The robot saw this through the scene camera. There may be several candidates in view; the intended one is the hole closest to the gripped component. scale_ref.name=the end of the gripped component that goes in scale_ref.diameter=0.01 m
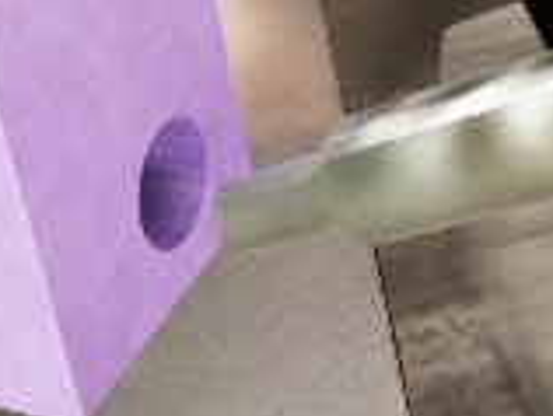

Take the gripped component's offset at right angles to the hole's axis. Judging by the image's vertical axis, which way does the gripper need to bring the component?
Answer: Up
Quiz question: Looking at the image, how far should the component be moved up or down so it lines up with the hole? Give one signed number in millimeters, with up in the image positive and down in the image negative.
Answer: +2 mm
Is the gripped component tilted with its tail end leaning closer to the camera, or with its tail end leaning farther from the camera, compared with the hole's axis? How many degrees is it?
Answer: 14° closer
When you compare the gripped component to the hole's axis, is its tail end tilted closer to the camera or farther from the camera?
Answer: Closer
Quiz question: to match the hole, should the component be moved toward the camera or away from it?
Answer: Away from it
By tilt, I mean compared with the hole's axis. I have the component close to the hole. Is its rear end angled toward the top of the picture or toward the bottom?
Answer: Top
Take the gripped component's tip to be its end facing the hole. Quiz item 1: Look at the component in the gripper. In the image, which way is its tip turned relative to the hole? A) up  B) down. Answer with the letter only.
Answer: B
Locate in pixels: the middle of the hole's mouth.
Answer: (173, 184)
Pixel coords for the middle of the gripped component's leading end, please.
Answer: (237, 217)
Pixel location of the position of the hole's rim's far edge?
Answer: (205, 189)
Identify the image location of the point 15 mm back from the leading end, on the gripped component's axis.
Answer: (387, 173)
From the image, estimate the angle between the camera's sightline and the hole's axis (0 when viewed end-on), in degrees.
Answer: 61
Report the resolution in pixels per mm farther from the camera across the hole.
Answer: 5.7
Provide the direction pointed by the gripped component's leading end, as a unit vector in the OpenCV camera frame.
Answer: [-0.70, 0.26, 0.66]
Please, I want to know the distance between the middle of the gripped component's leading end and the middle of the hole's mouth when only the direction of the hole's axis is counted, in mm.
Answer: 9
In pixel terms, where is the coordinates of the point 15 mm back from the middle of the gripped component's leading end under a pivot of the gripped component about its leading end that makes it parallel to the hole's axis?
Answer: (411, 246)
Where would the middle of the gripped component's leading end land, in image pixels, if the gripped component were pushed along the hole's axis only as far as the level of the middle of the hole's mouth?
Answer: (140, 201)
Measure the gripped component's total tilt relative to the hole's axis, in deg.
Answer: 24
